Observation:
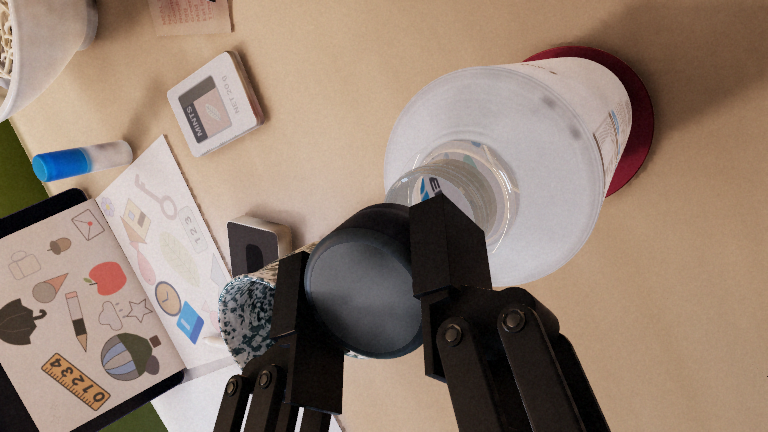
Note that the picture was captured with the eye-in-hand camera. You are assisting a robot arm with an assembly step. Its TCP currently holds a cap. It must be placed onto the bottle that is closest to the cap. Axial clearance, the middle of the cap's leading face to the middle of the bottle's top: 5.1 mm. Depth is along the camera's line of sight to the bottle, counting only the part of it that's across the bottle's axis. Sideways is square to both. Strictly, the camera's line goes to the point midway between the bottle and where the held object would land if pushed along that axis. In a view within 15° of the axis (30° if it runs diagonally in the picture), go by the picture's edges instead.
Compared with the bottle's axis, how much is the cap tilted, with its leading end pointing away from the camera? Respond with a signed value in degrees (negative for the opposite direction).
3

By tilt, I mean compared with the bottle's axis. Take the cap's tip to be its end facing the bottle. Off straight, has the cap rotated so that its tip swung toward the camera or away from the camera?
Away from the camera

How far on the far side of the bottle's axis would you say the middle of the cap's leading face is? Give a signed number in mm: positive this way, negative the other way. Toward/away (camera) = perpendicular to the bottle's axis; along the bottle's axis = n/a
10.7

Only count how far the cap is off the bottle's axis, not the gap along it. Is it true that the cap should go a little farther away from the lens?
No

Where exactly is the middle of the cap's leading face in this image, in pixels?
(396, 263)

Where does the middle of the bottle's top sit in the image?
(427, 222)

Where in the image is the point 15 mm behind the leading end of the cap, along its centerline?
(369, 293)

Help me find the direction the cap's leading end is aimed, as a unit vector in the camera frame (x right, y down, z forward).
[0.40, -0.33, 0.86]

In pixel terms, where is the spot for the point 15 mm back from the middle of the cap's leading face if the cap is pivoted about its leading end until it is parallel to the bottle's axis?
(363, 290)

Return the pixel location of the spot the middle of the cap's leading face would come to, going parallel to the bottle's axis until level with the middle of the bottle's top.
(405, 256)
